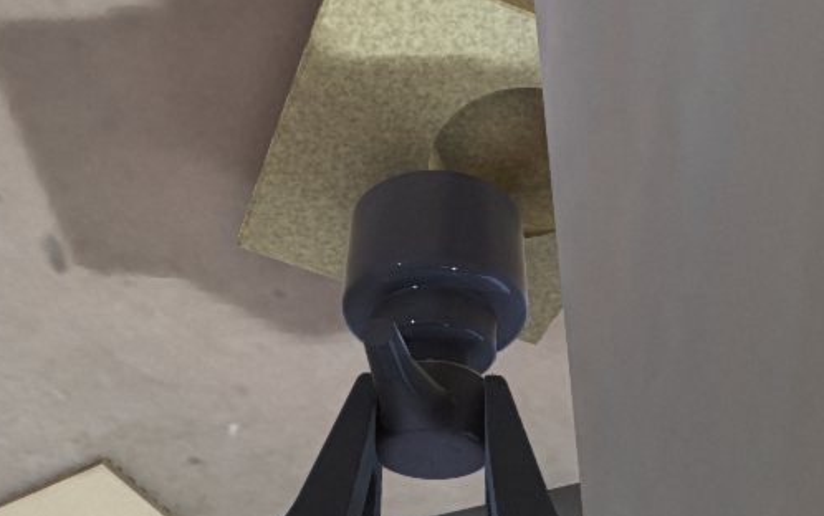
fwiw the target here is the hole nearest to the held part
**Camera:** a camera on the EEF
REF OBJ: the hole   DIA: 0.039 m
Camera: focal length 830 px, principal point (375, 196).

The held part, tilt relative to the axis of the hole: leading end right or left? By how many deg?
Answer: Right, 0.9°

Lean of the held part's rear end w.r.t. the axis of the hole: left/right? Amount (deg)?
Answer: Left, 0.9°

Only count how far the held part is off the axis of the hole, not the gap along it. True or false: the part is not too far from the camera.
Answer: False

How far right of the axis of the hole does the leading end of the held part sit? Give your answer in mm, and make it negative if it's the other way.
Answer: -18.1

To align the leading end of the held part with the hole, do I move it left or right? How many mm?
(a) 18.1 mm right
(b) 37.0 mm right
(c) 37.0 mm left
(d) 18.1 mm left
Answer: a

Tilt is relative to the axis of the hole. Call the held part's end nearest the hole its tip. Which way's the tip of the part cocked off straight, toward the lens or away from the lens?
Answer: Toward

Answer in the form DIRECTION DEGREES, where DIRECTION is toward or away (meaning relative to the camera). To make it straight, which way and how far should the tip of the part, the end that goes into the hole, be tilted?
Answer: away 12.3

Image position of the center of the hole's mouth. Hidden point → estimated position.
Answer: (519, 167)

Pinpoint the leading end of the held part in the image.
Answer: (435, 229)

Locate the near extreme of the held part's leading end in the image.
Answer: (429, 169)

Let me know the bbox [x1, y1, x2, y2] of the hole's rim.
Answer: [429, 87, 612, 238]

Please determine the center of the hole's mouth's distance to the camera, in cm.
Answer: 18.2 cm

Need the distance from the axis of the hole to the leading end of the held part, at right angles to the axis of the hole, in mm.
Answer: 18.4 mm
